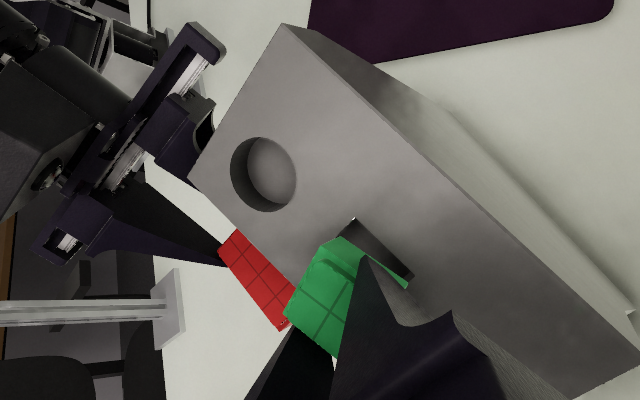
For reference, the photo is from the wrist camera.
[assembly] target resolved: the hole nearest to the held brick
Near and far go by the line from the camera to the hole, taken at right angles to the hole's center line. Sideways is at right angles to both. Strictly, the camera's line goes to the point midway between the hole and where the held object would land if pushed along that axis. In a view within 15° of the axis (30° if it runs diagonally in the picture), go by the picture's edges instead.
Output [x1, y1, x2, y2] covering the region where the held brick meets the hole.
[270, 160, 510, 400]
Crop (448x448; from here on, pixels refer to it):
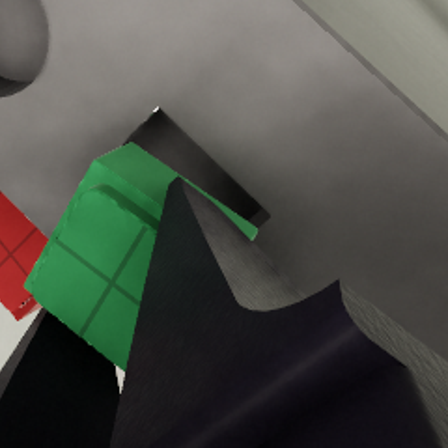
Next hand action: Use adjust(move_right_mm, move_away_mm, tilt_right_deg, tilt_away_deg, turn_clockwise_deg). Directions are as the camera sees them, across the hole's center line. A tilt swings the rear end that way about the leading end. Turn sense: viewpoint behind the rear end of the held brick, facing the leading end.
adjust(-3.0, -0.1, 6, 8, 14)
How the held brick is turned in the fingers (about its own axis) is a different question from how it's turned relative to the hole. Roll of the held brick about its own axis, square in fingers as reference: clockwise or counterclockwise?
Counterclockwise
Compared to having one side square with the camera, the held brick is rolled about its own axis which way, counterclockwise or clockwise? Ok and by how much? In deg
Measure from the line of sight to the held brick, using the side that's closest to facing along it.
Counterclockwise, 15.0°
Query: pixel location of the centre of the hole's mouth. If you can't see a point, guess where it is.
[165, 206]
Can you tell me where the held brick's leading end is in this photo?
[156, 244]
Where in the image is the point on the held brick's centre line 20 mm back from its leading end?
[120, 275]
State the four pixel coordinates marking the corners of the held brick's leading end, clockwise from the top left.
[130, 140], [259, 229], [181, 347], [63, 257]
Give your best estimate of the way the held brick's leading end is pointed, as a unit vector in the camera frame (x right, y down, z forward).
[0.41, -0.09, 0.91]
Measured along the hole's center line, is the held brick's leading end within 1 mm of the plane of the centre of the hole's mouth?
No
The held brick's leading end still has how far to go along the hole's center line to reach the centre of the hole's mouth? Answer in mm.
14 mm
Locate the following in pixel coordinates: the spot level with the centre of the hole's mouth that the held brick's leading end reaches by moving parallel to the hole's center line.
[176, 215]
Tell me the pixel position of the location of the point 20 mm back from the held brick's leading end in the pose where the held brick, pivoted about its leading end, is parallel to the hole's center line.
[121, 293]
